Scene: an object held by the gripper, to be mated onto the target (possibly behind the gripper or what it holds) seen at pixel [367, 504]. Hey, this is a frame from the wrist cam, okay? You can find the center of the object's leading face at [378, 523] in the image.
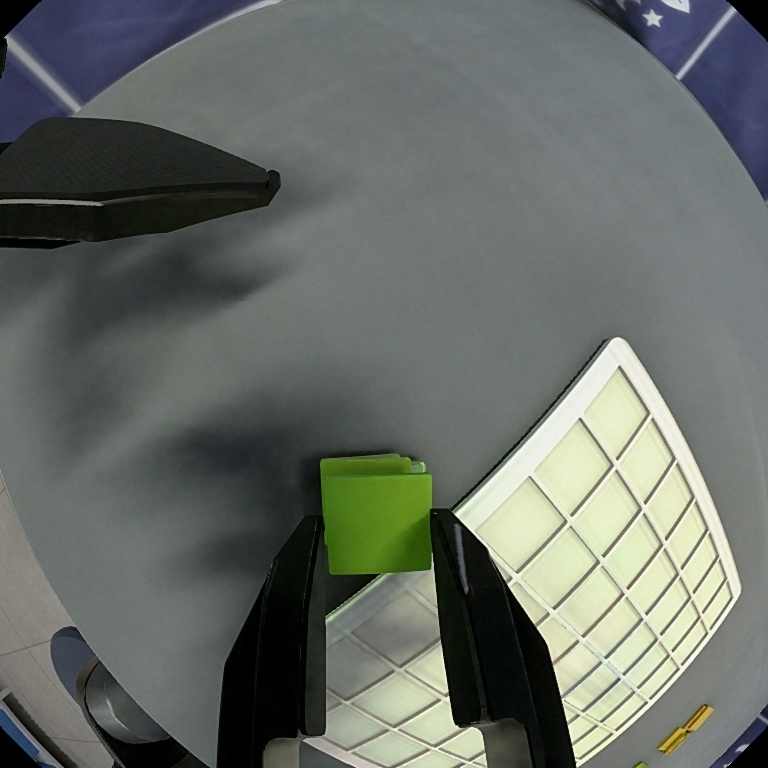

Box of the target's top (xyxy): [319, 457, 412, 546]
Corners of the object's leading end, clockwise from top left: [324, 474], [429, 471], [429, 565], [330, 569]
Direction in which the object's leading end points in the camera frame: [-0.07, 0.06, 1.00]
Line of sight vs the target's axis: 16 degrees
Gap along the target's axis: 14.2 mm
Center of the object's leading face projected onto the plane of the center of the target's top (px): [376, 508]

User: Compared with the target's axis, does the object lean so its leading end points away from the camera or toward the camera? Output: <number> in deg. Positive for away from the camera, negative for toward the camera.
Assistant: 0

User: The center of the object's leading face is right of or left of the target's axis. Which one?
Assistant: Right

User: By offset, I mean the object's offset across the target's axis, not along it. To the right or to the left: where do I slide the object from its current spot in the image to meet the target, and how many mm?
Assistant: To the left, 2.5 mm

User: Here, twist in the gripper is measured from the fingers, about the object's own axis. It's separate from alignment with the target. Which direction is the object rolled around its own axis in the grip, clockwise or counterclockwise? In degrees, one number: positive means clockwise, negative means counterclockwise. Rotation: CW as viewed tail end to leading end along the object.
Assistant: -1

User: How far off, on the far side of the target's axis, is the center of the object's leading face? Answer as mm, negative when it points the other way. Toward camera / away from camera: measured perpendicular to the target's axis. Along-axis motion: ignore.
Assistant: 1.7

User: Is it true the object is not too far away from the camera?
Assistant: No

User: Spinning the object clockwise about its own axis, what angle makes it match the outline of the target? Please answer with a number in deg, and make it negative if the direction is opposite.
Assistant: 0
